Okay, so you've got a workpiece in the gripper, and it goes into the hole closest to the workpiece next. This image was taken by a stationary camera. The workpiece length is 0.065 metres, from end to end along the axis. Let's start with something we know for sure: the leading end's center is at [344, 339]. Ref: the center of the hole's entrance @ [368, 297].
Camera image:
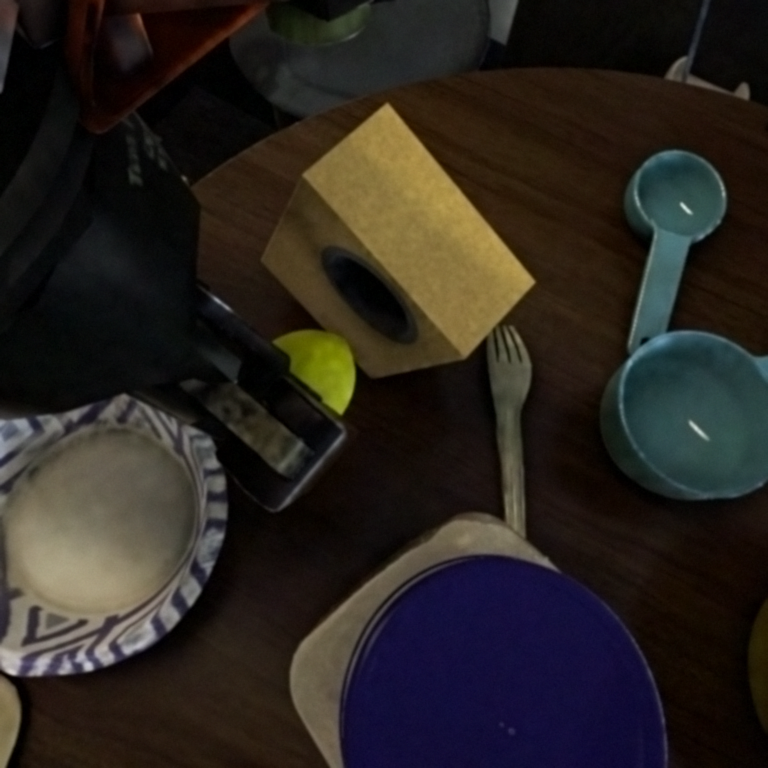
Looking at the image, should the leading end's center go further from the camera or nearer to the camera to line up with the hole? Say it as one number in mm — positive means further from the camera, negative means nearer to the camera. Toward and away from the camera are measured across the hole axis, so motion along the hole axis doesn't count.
-5.6

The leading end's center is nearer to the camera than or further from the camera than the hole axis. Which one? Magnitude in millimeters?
further, 5.6 mm

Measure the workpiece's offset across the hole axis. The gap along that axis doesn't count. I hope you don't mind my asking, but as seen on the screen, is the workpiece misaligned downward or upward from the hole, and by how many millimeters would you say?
Downward, 6.2 mm
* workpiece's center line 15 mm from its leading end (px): [321, 362]
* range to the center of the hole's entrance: 26.5 cm
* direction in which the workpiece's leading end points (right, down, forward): [0.66, -0.71, 0.26]
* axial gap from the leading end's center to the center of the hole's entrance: 20.8 mm
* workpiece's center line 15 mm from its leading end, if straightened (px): [321, 362]
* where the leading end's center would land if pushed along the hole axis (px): [374, 310]
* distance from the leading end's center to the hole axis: 8.4 mm
